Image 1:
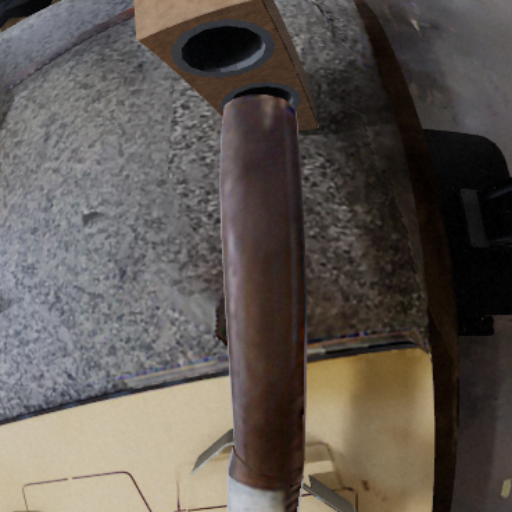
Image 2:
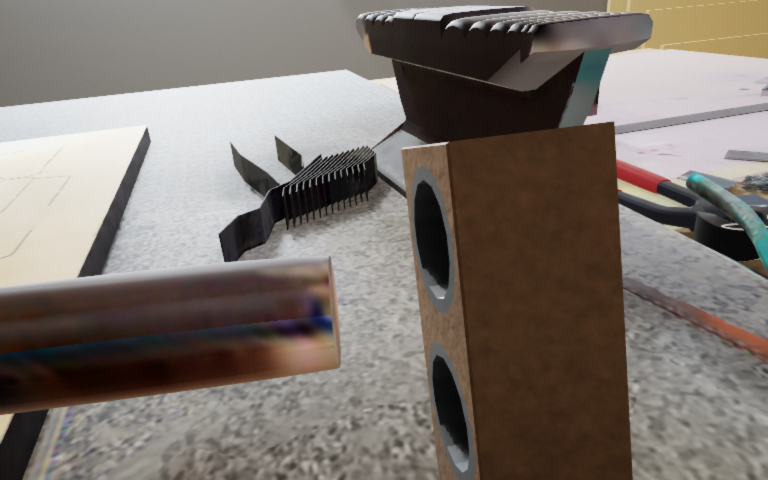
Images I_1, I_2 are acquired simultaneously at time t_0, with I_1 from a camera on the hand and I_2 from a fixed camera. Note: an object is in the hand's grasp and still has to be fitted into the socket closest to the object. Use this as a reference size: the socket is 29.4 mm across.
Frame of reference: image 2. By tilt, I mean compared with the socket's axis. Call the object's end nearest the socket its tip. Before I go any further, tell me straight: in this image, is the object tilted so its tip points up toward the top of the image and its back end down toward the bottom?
No
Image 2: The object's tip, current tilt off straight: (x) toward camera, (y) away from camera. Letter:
x
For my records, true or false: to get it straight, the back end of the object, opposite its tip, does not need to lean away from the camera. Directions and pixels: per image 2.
True
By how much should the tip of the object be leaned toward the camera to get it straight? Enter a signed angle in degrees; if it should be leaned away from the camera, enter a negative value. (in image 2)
-5.5°
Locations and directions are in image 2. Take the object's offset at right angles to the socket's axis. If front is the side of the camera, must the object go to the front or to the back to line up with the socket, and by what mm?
To the back, 2.9 mm.
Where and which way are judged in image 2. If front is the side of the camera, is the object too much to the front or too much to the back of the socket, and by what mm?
Too much to the front, 2.9 mm.
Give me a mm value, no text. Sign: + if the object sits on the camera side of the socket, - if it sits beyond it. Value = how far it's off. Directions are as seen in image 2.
2.9
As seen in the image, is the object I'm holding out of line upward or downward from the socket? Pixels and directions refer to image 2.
downward
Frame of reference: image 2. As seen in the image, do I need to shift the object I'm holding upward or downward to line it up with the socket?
upward
